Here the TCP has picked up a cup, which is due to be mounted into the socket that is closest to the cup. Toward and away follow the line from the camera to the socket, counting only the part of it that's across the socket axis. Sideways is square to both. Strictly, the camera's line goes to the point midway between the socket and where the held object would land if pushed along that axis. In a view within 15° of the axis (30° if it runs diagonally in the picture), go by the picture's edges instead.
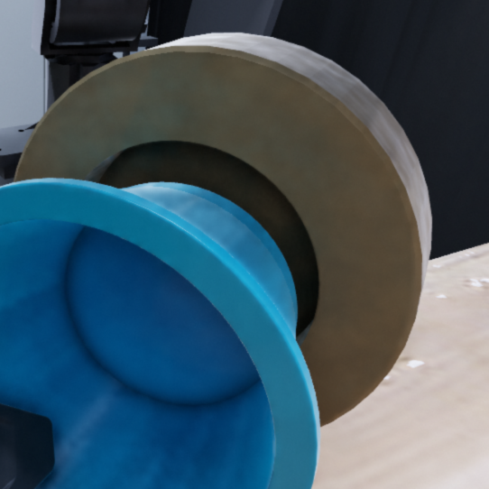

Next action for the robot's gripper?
Tilt the cup's back end 3° away from the camera, pivoting on its leading end. Shift the cup 0.29 cm left and 0.25 cm toward the camera. Then push it straight in.

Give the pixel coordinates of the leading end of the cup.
(167, 304)

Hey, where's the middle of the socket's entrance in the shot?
(172, 280)

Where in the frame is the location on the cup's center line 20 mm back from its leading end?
(129, 345)

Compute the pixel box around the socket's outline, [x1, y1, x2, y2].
[59, 141, 319, 391]

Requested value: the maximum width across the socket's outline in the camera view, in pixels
273

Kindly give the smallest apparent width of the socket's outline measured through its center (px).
234

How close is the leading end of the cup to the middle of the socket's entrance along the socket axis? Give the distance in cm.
0.45 cm

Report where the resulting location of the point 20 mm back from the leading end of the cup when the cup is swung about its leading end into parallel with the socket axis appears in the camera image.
(126, 348)

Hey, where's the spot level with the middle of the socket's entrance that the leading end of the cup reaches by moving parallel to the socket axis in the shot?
(175, 295)
